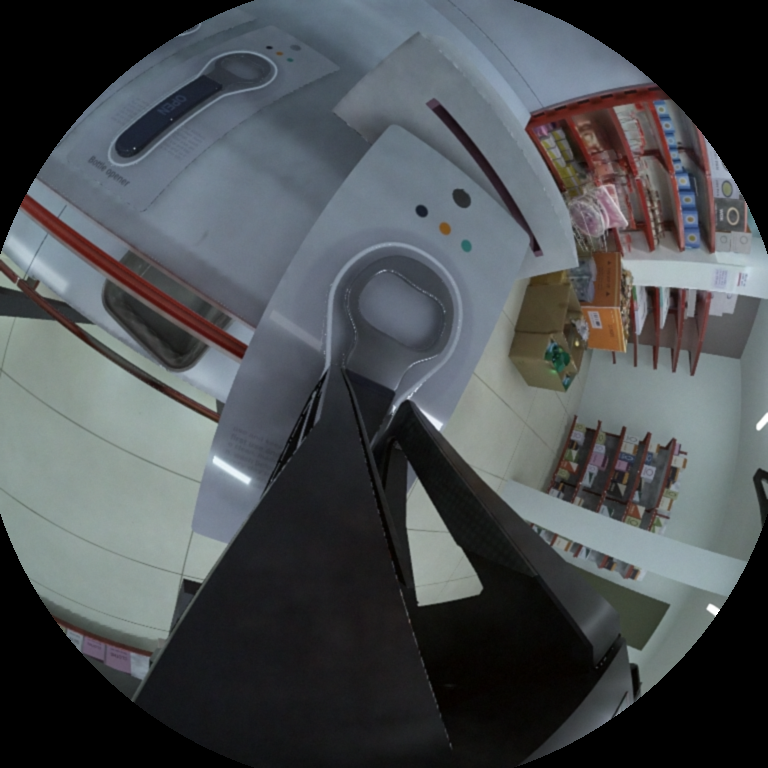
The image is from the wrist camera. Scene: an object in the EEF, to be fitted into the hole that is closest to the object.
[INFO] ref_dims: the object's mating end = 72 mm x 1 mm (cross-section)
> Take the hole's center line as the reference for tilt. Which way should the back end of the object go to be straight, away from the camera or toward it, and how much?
Toward the camera, 20 degrees.
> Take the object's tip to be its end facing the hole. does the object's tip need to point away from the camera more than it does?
yes
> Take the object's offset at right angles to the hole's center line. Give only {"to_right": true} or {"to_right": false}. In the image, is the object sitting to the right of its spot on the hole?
{"to_right": false}
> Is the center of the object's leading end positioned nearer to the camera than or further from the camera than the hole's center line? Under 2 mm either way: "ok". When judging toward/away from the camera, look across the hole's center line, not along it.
ok
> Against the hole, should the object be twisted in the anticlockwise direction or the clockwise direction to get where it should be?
clockwise
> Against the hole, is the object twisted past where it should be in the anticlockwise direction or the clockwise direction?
anticlockwise
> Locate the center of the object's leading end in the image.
(471, 179)
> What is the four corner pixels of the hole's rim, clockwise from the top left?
(431, 109), (440, 103), (541, 250), (533, 252)
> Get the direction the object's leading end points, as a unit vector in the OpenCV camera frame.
[0.45, -0.89, -0.05]
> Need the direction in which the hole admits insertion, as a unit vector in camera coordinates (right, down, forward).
[0.34, -0.88, 0.32]
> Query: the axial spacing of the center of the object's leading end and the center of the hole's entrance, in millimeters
5
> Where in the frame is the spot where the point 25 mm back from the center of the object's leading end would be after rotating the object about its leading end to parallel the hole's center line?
(461, 210)
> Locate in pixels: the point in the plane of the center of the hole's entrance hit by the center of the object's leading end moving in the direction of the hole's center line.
(473, 175)
